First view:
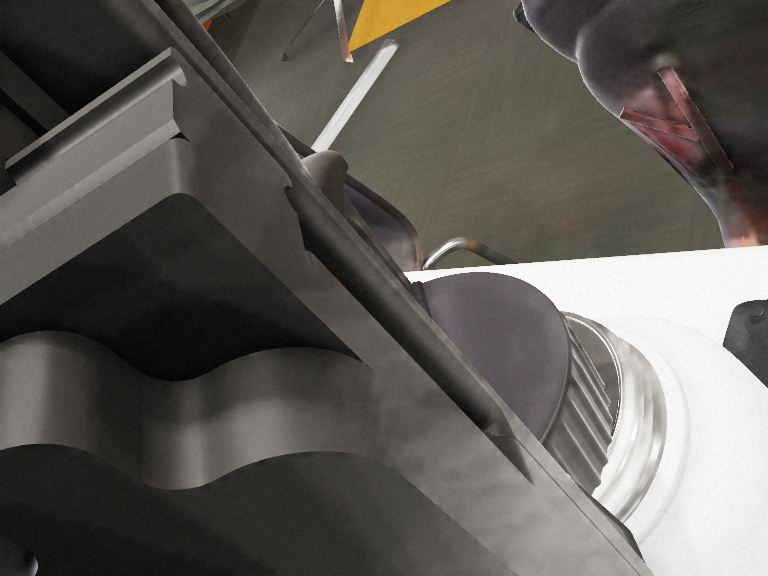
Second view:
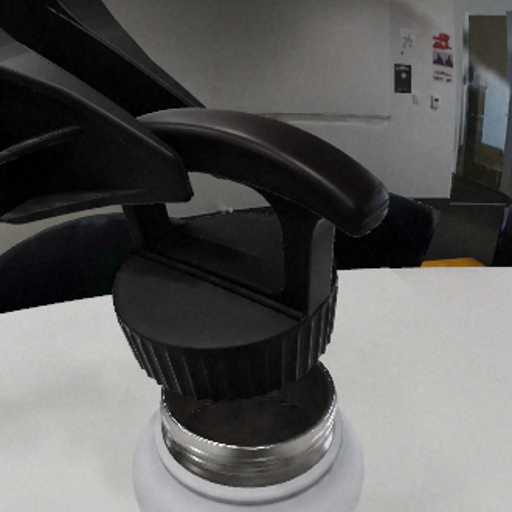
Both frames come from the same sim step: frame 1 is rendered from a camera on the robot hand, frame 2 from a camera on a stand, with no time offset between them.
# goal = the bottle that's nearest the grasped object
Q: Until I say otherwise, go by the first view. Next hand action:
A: Swing the grasped object's tail end 12° down in the image and 2° away from the camera, pivoting on its leading end. Shift the grasped object 13.9 mm up in the image and 7.8 mm away from the camera. Then slide it straight on.
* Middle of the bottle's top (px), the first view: [515, 415]
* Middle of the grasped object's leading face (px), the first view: [463, 455]
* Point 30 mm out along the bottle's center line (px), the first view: [434, 359]
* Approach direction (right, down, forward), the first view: [0.67, 0.49, 0.56]
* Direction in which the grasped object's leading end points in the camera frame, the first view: [0.52, 0.64, 0.56]
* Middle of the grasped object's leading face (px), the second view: [230, 320]
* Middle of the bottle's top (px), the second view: [248, 383]
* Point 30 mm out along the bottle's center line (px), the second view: [246, 301]
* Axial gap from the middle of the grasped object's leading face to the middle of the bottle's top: 15.0 mm
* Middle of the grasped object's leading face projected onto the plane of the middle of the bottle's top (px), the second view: [232, 357]
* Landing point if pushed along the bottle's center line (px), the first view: [504, 480]
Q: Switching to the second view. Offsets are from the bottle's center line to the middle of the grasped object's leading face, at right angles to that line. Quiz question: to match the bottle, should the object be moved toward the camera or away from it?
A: Toward it
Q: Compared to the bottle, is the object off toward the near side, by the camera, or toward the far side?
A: Toward the far side, 15.1 mm.
